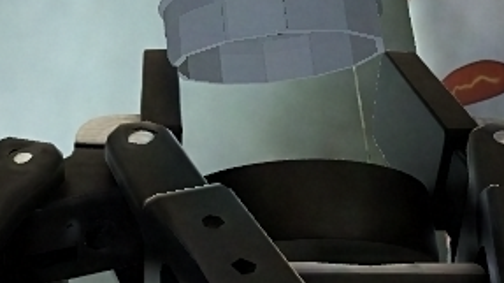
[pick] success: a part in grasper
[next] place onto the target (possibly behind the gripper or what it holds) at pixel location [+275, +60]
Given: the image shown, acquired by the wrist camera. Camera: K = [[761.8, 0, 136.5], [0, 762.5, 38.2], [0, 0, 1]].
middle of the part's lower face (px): (294, 205)
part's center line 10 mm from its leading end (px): (299, 256)
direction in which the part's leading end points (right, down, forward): [0.01, -0.86, 0.51]
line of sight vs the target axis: 77°
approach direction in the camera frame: [-0.07, -0.96, 0.28]

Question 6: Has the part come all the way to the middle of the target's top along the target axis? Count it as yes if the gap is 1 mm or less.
no
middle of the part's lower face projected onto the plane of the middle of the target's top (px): (276, 60)
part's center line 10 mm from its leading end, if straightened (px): (301, 258)

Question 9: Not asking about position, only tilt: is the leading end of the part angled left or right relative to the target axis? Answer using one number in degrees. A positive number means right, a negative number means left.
1

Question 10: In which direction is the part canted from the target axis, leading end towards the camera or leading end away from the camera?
away

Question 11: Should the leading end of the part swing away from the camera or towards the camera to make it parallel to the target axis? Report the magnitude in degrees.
towards, 15°

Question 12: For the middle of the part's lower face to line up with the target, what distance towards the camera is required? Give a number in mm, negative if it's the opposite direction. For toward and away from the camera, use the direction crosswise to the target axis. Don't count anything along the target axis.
-0.1

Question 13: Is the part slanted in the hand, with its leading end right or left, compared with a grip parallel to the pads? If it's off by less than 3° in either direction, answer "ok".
ok
